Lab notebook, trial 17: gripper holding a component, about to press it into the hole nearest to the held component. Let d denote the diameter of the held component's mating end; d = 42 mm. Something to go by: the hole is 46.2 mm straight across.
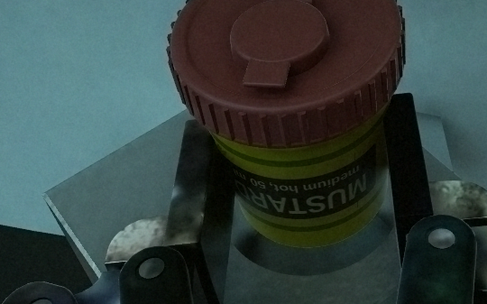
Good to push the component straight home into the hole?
Yes. It's lined up and straight, so slide it straight in.
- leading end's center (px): (313, 185)
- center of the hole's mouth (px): (310, 194)
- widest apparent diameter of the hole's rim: 183 px
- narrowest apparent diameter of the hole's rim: 148 px
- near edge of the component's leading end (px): (323, 248)
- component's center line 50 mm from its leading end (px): (287, 40)
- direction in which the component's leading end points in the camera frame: [0.07, 0.69, 0.72]
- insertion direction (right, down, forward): [0.06, 0.69, 0.72]
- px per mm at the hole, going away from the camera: 3.2
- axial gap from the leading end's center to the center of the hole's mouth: 3 mm
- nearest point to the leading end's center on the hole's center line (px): (309, 188)
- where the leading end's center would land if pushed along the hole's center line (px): (314, 191)
